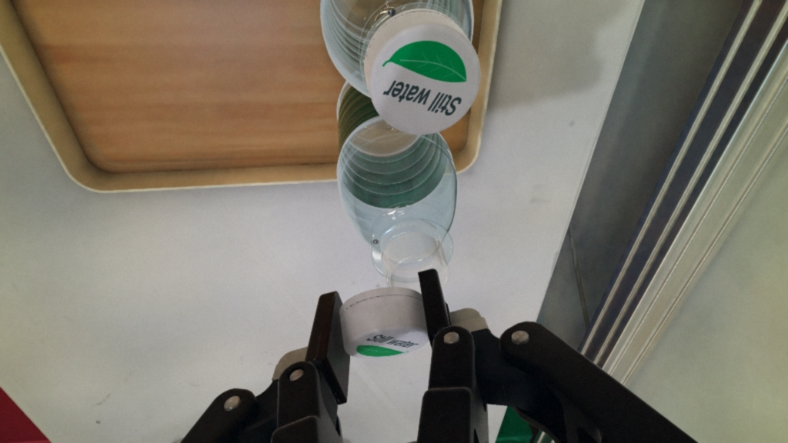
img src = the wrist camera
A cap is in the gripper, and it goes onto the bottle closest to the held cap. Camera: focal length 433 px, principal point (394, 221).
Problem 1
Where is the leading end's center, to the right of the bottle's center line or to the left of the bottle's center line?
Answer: Left
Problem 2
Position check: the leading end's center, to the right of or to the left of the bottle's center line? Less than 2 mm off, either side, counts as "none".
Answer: Left
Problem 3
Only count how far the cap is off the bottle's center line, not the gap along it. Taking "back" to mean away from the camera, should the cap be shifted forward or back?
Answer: forward
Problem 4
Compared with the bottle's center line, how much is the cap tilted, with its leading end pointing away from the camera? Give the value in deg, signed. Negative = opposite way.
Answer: -18
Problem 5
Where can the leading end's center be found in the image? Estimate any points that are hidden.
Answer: (382, 306)
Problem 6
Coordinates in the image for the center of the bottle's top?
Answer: (418, 279)
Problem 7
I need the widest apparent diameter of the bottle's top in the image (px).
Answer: 65
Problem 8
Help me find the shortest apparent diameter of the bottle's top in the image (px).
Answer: 46
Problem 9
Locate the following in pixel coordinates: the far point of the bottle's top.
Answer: (420, 301)
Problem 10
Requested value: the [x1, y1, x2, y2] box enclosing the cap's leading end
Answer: [339, 286, 424, 323]
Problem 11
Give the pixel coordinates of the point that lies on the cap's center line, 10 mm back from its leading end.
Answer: (385, 331)
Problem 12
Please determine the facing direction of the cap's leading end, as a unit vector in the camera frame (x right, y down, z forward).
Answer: [-0.15, -0.81, 0.56]
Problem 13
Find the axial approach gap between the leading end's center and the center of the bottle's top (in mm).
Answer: 7
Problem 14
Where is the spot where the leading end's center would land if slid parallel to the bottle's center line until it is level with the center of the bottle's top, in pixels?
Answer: (380, 294)
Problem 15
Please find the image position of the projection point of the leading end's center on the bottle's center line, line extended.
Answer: (420, 291)
